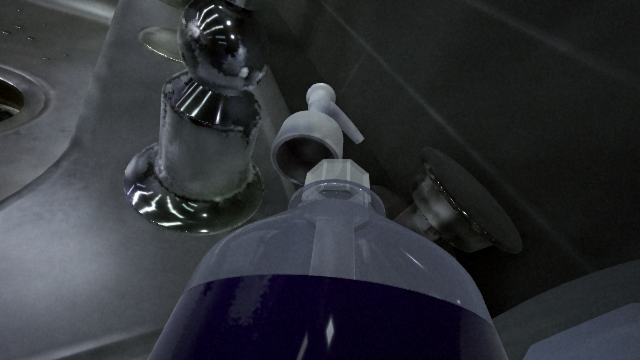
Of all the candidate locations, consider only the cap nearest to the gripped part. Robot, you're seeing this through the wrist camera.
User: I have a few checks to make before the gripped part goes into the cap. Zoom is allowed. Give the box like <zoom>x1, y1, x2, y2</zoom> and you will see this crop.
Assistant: <zoom>180, 50, 490, 360</zoom>
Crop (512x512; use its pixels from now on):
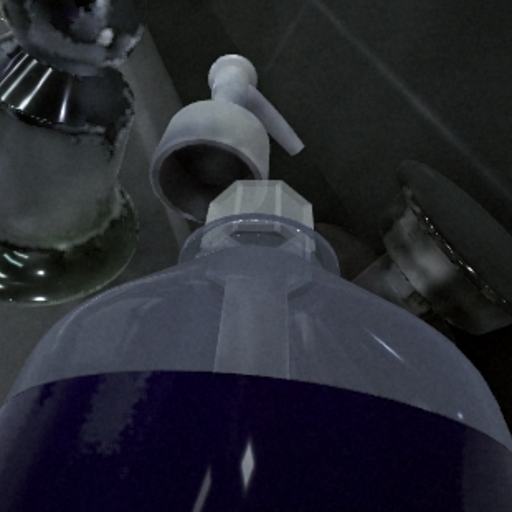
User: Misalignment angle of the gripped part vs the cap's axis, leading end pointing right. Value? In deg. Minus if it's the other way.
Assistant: -0.7
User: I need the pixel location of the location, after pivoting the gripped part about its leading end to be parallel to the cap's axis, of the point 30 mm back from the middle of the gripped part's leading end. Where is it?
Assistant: (244, 398)
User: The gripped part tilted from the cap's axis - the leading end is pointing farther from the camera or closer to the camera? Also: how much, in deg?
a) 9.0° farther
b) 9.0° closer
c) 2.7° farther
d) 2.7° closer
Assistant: c
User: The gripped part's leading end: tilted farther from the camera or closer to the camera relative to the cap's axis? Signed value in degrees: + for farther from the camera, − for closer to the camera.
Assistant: 2.7
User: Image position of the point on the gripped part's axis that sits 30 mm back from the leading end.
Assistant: (249, 394)
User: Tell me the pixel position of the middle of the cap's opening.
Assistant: (207, 185)
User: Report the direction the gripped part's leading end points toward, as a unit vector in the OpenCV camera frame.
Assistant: [0.10, -0.67, 0.74]
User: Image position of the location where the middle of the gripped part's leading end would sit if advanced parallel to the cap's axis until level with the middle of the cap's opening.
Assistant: (263, 181)
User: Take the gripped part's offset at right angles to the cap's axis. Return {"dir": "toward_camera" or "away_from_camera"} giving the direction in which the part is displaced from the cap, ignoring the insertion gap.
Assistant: {"dir": "toward_camera"}
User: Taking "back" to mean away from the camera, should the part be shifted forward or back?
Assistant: back
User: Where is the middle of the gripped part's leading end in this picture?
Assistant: (260, 219)
